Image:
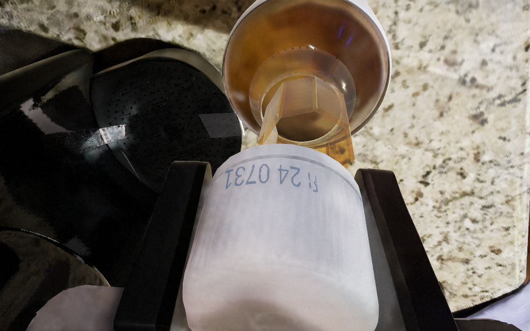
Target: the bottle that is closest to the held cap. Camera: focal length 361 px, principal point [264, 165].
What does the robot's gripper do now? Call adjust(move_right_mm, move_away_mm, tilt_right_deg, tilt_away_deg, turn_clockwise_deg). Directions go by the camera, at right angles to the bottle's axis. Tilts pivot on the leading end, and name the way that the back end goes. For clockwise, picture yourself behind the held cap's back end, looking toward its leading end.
adjust(4.3, 2.7, -1, -7, 0)

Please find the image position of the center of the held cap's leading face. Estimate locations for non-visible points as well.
[283, 205]

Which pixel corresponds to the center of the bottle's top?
[306, 151]

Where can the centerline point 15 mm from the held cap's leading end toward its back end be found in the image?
[278, 269]

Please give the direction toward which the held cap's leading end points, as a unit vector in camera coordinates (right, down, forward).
[0.10, -0.63, 0.77]

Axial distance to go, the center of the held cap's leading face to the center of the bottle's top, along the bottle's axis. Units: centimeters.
2.64 cm

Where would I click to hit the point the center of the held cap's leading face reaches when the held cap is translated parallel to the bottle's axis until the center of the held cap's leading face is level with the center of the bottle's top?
[290, 141]
